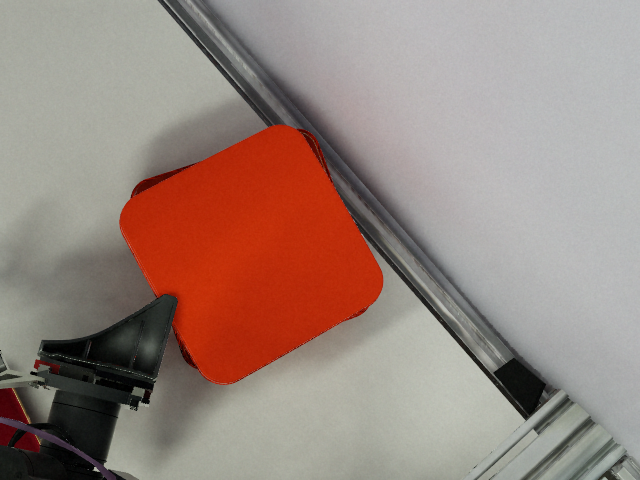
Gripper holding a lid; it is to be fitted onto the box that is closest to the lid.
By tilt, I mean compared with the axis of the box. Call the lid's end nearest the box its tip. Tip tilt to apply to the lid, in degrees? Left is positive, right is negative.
-6°
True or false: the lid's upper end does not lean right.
false
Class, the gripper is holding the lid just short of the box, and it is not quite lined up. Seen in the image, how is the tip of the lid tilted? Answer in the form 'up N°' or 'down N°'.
down 5°
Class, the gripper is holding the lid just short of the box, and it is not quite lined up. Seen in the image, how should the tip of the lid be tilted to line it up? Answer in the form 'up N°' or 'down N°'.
up 5°
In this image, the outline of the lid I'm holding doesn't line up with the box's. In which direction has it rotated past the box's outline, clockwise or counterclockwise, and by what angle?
Counterclockwise, 10°.
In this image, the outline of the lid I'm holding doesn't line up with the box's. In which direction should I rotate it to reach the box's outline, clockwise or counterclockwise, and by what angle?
Clockwise, 10°.
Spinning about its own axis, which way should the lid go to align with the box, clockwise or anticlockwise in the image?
It should go clockwise.
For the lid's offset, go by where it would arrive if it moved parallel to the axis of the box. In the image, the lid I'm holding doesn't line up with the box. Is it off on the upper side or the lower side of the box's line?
lower
